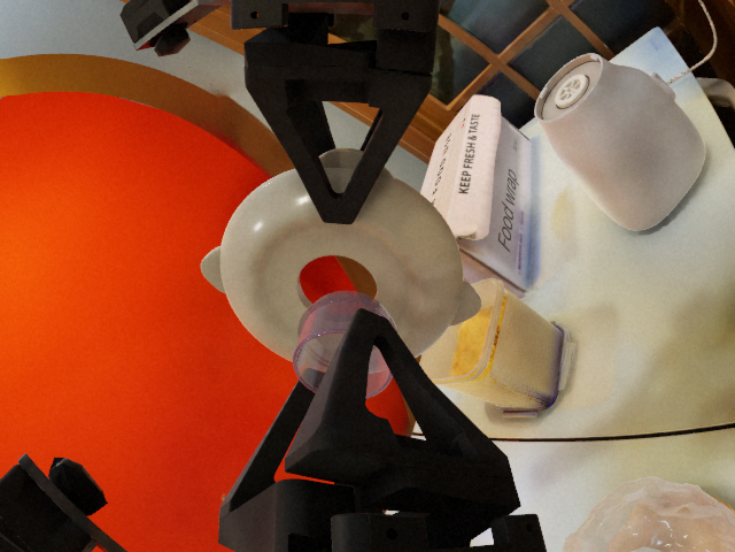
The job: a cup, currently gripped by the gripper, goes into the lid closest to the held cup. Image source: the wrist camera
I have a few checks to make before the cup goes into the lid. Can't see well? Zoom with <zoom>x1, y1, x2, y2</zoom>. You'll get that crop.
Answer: <zoom>170, 100, 500, 430</zoom>
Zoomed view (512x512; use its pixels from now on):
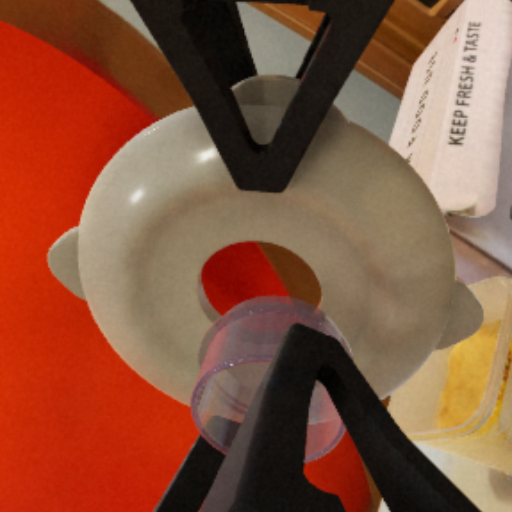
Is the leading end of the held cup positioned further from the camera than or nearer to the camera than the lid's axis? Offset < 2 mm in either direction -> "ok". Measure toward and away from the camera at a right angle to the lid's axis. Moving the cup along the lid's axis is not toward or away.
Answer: Nearer
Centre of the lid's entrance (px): (256, 306)
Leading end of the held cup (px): (278, 349)
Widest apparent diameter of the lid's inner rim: 262 px
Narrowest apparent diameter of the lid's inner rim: 211 px
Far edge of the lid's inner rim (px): (239, 397)
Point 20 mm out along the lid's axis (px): (247, 343)
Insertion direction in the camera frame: [0.07, -0.54, 0.84]
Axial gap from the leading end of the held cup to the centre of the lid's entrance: 25 mm
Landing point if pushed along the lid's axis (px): (286, 302)
